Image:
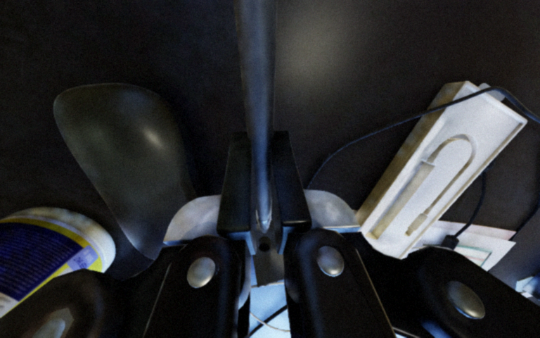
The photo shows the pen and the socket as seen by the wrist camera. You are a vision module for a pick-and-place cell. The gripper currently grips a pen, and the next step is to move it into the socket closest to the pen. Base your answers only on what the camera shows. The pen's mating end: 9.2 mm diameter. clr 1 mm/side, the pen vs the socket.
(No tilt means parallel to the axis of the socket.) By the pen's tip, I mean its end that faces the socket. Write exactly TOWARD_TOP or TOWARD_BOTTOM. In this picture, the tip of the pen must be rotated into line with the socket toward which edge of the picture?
TOWARD_TOP
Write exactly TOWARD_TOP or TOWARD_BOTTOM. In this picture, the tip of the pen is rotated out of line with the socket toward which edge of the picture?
TOWARD_BOTTOM
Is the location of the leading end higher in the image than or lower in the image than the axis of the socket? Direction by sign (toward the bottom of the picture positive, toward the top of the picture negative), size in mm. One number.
-4.7
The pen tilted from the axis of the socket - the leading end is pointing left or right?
Right
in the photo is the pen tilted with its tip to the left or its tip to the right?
right
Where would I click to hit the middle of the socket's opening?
(264, 243)
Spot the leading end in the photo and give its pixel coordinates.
(264, 230)
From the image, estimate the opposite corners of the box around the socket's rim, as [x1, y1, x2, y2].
[257, 236, 271, 251]
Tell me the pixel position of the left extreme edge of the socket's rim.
(257, 243)
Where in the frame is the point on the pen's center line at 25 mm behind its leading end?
(263, 210)
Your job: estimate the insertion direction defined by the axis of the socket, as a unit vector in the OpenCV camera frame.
[-0.04, 0.56, 0.83]
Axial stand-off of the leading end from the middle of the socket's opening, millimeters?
Hard to tell from nearly end-on: roughly 14 to 29 mm. A side view would settle it.
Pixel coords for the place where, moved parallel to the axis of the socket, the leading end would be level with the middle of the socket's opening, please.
(264, 237)
